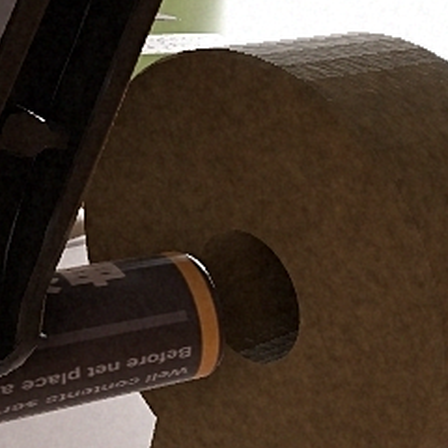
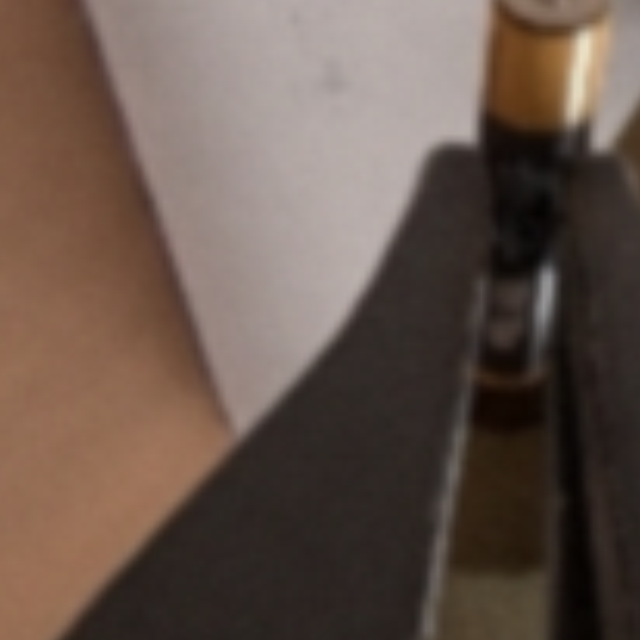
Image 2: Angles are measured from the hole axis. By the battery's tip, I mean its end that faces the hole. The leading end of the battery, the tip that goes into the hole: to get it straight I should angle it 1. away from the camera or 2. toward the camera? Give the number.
2
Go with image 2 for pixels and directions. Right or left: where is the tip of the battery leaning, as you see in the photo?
left
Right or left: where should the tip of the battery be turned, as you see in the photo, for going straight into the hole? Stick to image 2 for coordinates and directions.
right
